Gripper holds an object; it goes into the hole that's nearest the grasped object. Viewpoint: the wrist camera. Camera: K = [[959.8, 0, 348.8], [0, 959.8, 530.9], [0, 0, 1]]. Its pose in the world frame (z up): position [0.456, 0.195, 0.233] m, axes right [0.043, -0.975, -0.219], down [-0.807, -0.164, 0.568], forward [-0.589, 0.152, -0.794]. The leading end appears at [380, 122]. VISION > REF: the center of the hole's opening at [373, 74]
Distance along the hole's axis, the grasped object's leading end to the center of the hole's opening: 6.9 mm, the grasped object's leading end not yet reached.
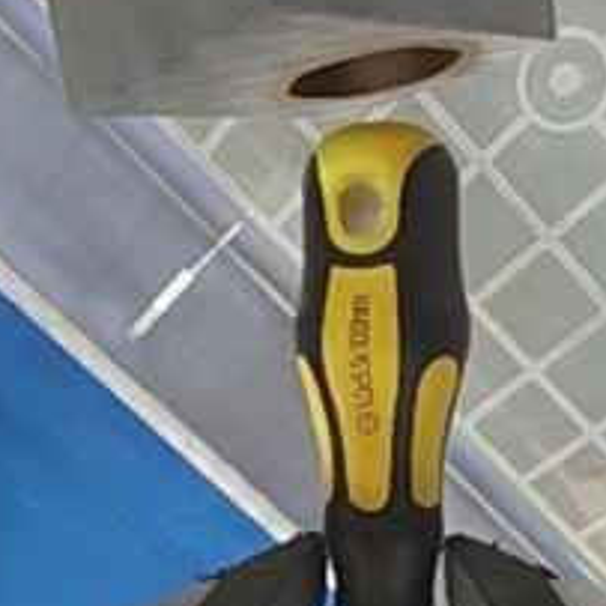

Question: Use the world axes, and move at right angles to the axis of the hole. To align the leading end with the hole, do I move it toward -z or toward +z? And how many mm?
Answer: 0 mm

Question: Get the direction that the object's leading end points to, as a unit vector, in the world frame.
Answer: [0.91, 0.14, -0.38]

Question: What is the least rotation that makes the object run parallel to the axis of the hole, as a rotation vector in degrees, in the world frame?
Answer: [4, -2, 8]

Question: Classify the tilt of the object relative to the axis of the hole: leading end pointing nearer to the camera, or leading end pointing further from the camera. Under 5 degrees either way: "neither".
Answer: neither

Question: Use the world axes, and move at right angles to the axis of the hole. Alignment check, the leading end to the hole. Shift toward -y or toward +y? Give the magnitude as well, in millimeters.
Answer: 0 mm

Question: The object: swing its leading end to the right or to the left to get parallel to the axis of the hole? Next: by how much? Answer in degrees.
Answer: left, 9 degrees

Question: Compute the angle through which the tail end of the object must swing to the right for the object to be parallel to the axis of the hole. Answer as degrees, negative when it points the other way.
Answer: 9
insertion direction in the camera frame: [-0.17, -0.96, -0.22]
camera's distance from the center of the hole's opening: 15.9 cm
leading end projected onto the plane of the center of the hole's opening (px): [373, 74]
